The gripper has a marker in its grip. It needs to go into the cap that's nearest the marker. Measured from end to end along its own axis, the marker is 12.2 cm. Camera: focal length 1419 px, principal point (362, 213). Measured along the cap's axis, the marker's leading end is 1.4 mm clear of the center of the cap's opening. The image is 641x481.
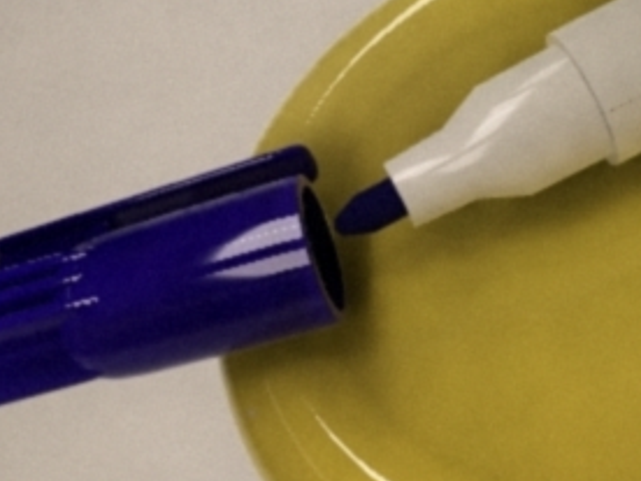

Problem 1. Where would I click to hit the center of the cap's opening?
(323, 248)
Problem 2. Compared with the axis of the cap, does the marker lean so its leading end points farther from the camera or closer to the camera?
Closer
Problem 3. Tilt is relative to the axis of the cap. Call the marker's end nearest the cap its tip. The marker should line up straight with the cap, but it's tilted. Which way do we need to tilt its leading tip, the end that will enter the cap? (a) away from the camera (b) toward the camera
a
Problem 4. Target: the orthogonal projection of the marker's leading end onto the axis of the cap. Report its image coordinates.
(336, 244)
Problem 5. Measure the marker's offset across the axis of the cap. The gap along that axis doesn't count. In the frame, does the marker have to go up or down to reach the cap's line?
It has to go down in the frame.
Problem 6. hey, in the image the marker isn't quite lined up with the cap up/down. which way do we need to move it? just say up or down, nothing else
down
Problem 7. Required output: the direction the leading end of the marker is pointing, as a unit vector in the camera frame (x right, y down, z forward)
[-0.89, 0.46, -0.01]
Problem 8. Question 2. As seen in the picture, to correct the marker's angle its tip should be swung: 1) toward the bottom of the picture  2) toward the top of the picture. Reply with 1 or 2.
2
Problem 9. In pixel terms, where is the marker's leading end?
(333, 230)
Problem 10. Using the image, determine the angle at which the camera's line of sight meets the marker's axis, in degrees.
89
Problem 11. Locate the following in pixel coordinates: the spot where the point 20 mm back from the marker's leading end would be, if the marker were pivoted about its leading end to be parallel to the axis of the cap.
(524, 175)
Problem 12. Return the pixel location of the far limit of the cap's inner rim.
(334, 244)
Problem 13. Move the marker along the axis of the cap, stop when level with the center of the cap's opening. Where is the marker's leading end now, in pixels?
(320, 233)
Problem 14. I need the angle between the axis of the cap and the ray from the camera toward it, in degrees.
80
